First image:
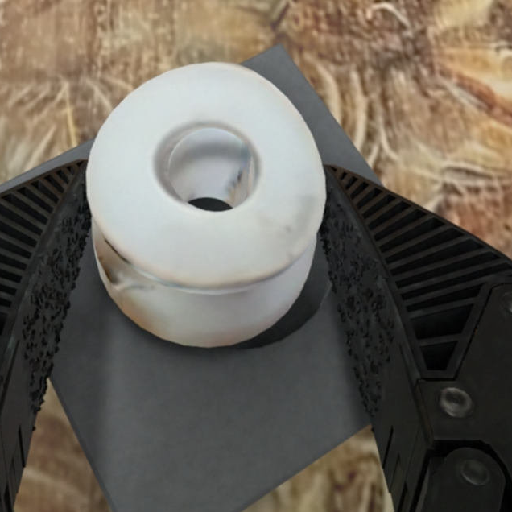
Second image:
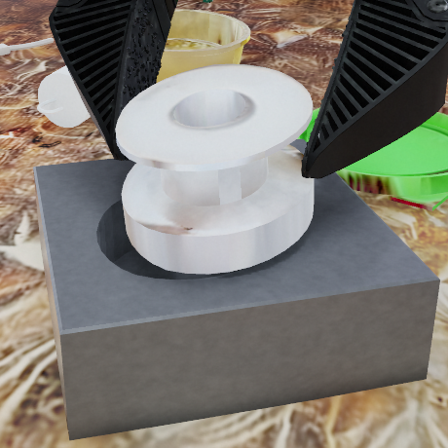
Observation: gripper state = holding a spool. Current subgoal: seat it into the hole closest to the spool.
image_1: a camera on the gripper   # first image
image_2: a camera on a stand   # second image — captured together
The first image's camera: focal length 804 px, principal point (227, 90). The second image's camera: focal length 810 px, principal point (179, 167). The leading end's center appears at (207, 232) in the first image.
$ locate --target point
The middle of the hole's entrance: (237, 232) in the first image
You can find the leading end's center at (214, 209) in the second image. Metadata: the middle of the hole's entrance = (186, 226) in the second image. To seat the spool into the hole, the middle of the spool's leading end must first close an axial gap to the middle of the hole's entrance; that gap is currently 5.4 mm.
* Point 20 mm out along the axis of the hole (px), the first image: (241, 204)
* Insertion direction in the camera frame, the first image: [-0.04, 0.47, 0.88]
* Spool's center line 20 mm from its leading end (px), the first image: (211, 190)
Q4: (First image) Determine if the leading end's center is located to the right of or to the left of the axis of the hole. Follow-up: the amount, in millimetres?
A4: 7.1 mm left
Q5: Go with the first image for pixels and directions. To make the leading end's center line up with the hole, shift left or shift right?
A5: Right
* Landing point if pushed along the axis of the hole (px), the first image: (207, 239)
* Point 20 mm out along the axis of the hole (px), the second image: (186, 159)
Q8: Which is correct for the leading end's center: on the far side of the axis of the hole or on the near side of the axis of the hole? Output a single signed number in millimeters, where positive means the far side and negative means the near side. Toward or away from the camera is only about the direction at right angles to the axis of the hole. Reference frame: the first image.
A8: -2.5
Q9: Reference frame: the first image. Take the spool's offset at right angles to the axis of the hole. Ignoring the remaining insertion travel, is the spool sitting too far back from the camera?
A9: No.
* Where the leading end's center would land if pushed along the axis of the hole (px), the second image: (214, 226)
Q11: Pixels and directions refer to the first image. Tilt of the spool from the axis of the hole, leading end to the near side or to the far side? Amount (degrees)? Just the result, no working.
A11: 9° to the near side
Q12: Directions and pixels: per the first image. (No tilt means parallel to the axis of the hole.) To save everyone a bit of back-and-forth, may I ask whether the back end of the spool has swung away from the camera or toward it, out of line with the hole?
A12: Away
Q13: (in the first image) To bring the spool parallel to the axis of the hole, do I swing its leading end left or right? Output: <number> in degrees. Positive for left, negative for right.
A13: 0
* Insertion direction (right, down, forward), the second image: [0.01, 0.91, 0.41]
